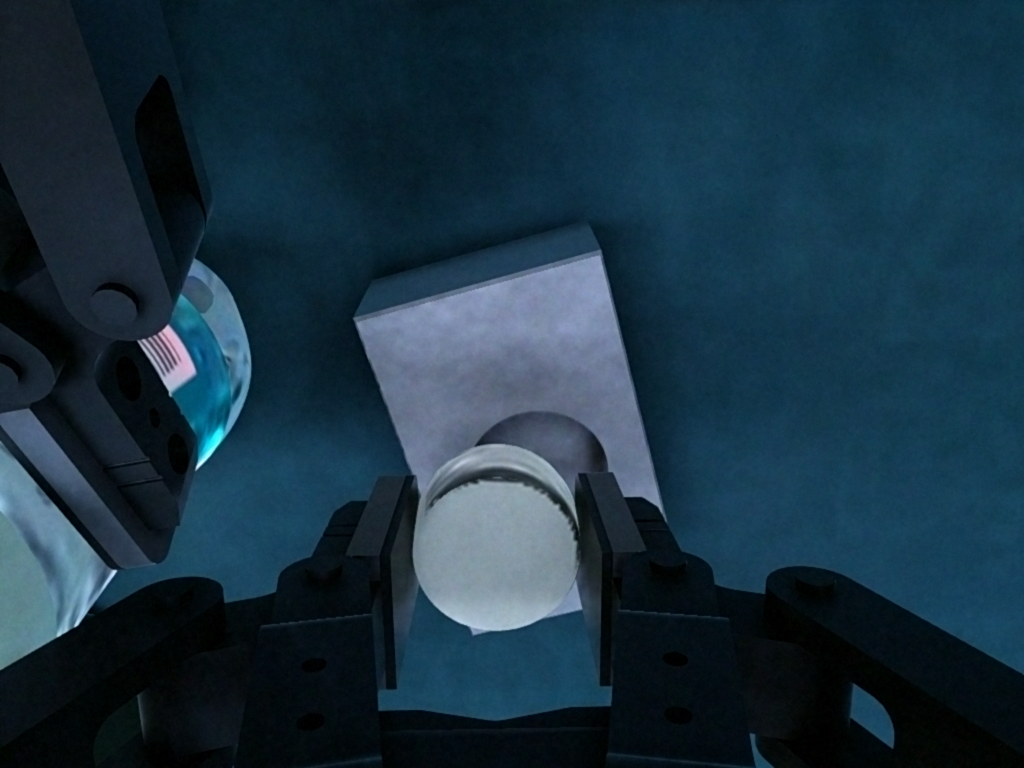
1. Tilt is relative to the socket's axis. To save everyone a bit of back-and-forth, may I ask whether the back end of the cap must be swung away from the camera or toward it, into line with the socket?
Away

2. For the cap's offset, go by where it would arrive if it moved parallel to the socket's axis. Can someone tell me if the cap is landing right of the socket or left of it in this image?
It's landing left of it.

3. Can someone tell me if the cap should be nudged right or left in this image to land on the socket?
It should be nudged right.

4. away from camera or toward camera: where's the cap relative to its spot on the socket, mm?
toward camera, 8.0 mm

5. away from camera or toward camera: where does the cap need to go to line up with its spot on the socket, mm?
away from camera, 8.0 mm

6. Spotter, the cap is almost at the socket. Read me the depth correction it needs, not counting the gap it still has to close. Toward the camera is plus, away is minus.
-8.0 mm
